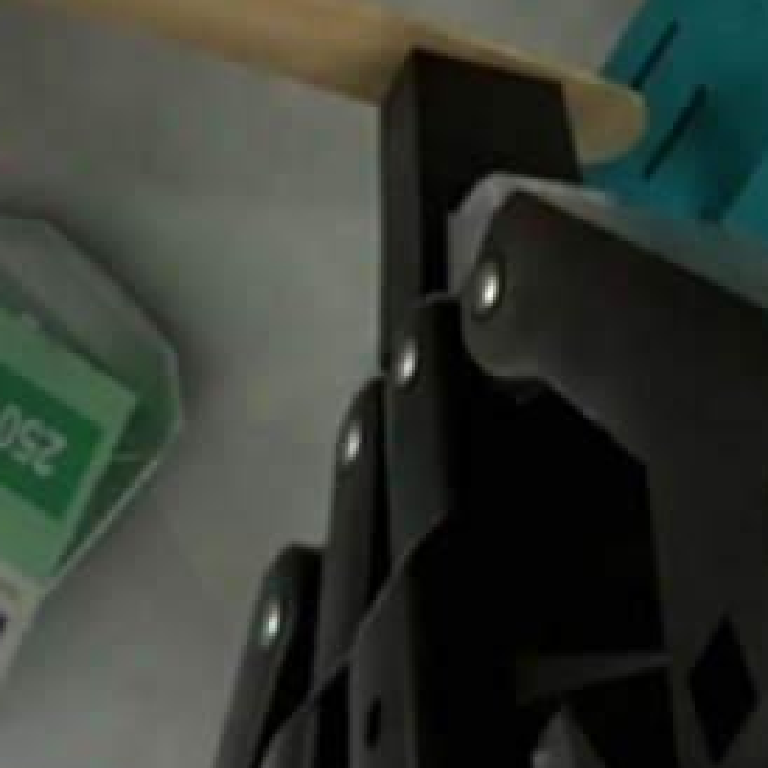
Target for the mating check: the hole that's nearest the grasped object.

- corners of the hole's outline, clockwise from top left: (702, 81), (707, 93), (645, 186), (641, 173)

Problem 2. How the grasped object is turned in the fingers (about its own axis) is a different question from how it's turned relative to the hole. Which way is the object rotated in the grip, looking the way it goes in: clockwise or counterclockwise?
clockwise

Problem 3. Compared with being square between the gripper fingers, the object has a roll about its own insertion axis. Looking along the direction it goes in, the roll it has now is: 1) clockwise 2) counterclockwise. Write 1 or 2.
1
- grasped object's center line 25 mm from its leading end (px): (489, 93)
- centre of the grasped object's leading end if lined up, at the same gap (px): (641, 124)
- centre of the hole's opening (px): (674, 134)

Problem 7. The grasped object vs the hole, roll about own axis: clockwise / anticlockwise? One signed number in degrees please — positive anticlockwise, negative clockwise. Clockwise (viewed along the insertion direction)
-15

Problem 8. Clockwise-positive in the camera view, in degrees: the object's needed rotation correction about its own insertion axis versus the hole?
-15°
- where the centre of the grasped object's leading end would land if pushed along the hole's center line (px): (669, 148)
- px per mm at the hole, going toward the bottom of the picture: 7.1
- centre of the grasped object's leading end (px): (636, 138)
